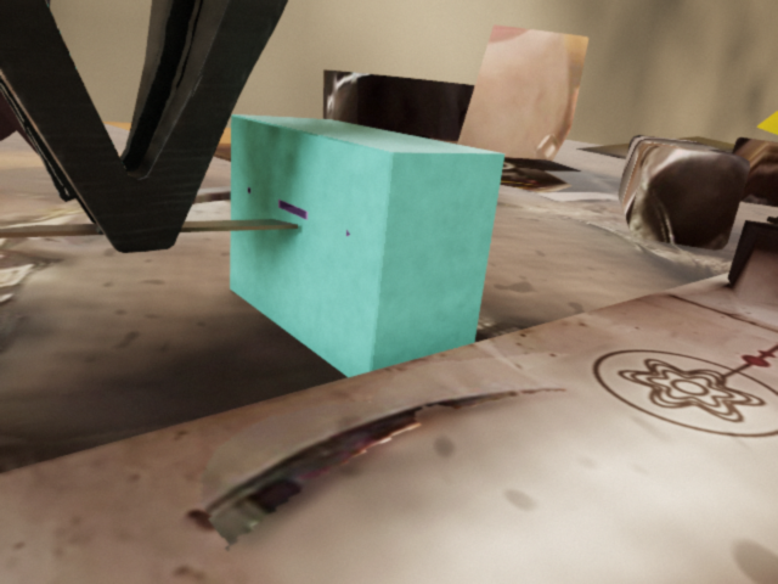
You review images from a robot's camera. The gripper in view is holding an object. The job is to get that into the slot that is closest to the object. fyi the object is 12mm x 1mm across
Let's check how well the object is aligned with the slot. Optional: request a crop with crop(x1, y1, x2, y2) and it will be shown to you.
crop(160, 120, 370, 330)
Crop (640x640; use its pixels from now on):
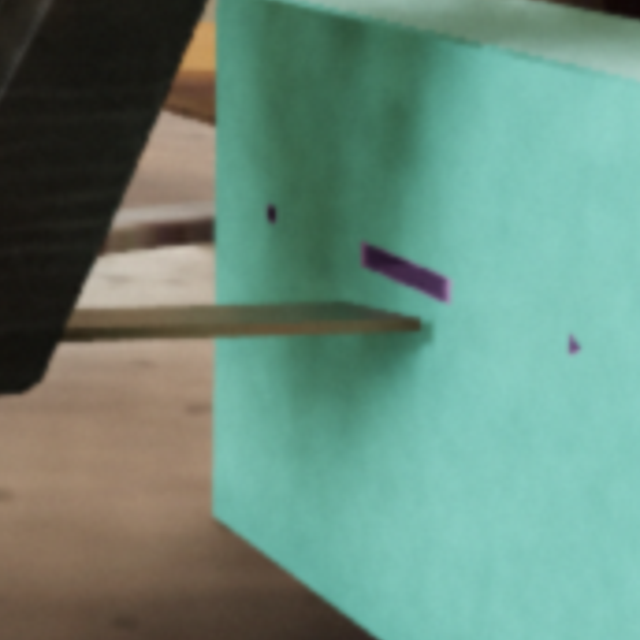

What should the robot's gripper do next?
Swing the object's tail end 2° down in the image, pivoting on its leading end. Roll it 7° clockwise, as seen from its tail end. Shift the object 3.4 mm up in the image and 1.4 mm closer to the camera. Then push it straight in.
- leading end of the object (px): [382, 315]
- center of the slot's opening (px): [404, 272]
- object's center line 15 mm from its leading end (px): [207, 321]
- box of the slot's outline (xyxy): [365, 243, 446, 301]
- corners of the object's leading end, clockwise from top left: [345, 301], [421, 318], [421, 331], [345, 313]
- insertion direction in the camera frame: [0.78, -0.14, 0.61]
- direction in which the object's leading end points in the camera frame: [0.77, -0.10, 0.63]
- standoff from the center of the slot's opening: 1.6 mm
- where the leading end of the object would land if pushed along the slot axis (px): [399, 314]
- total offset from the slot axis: 3.6 mm
